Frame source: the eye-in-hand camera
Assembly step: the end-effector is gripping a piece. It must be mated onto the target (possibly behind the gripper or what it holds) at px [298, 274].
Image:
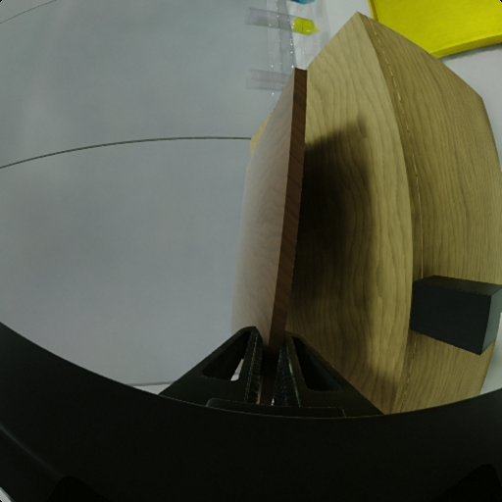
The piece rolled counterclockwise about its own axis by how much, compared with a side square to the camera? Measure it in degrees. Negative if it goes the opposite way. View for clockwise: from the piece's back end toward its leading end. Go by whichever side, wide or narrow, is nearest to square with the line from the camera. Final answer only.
-4
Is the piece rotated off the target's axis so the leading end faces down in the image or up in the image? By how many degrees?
down, 11 deg
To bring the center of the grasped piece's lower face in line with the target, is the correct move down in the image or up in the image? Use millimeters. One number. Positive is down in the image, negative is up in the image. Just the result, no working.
15
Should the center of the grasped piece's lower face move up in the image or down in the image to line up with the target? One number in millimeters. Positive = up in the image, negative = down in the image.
-15
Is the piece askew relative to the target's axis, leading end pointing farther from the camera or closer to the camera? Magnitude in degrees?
closer, 6 deg
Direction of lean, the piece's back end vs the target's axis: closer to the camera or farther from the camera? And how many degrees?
farther, 6 deg
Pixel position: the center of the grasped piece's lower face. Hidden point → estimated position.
(255, 255)
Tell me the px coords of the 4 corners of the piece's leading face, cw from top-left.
(307, 70), (263, 446), (235, 325), (251, 168)
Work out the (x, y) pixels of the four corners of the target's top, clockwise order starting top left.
(357, 9), (360, 498), (265, 371), (249, 141)
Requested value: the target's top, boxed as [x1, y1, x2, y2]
[249, 9, 360, 498]
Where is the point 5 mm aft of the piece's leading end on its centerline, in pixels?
(247, 254)
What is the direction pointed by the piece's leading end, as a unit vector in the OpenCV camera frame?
[0.99, 0.10, 0.14]
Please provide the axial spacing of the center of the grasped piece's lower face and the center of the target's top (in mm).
28 mm
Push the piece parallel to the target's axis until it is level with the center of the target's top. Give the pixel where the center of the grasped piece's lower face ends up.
(296, 251)
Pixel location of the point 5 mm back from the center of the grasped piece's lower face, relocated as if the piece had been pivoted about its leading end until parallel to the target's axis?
(247, 255)
